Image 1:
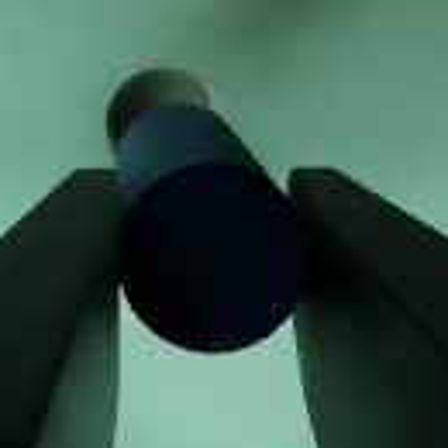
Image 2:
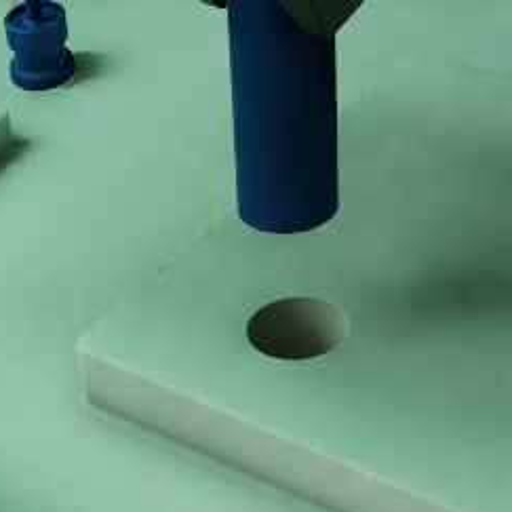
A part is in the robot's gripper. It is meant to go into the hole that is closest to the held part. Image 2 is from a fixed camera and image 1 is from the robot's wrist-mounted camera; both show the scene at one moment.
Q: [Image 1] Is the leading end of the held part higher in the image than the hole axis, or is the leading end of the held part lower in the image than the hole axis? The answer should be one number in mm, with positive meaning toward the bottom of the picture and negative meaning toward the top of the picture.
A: 0.1
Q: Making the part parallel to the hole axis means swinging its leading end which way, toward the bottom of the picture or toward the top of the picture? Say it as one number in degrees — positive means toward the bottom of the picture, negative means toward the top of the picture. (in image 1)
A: -5
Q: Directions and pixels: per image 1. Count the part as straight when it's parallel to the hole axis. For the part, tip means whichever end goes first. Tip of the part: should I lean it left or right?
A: Left.
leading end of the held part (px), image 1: (179, 166)
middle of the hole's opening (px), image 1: (164, 124)
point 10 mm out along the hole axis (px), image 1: (170, 139)
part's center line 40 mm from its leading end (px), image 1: (204, 236)
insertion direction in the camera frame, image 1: [-0.03, -0.11, 0.99]
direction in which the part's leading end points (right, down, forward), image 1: [0.01, -0.02, 1.00]
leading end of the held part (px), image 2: (287, 209)
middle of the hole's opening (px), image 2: (297, 327)
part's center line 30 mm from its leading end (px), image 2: (282, 41)
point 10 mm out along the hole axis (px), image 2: (294, 281)
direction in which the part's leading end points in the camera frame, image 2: [0.16, 0.78, 0.61]
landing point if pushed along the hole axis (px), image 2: (296, 327)
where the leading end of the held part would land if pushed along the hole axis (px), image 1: (163, 124)
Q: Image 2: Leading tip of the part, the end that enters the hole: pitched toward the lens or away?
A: Toward the lens
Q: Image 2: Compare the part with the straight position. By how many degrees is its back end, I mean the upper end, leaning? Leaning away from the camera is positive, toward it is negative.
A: +5°
